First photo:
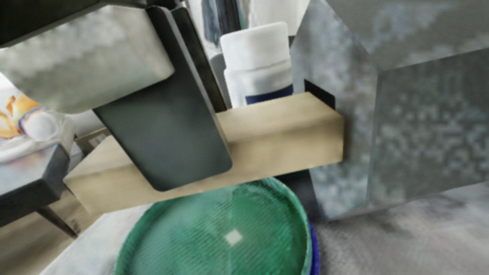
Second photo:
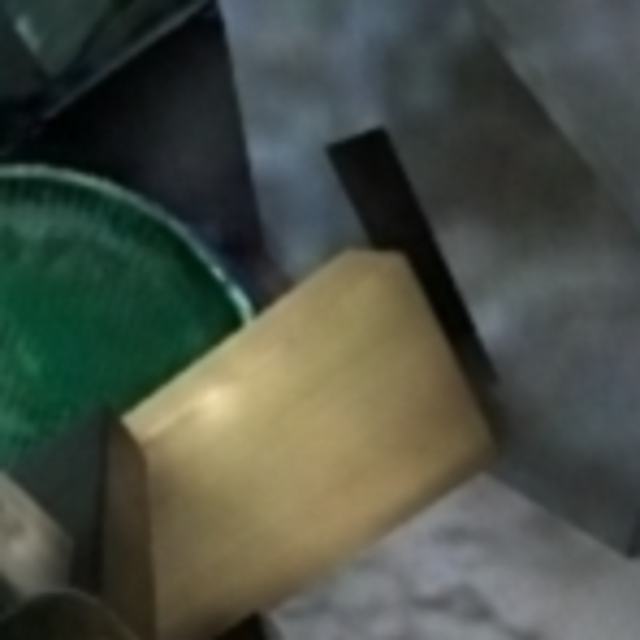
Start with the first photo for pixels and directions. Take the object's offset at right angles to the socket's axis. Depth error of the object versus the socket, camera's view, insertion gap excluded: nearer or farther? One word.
nearer

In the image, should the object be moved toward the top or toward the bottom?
Top

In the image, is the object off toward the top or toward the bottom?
Bottom

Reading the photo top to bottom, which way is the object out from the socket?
Toward the bottom

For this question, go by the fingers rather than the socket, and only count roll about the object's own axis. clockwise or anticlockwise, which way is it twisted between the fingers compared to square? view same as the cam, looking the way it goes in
anticlockwise
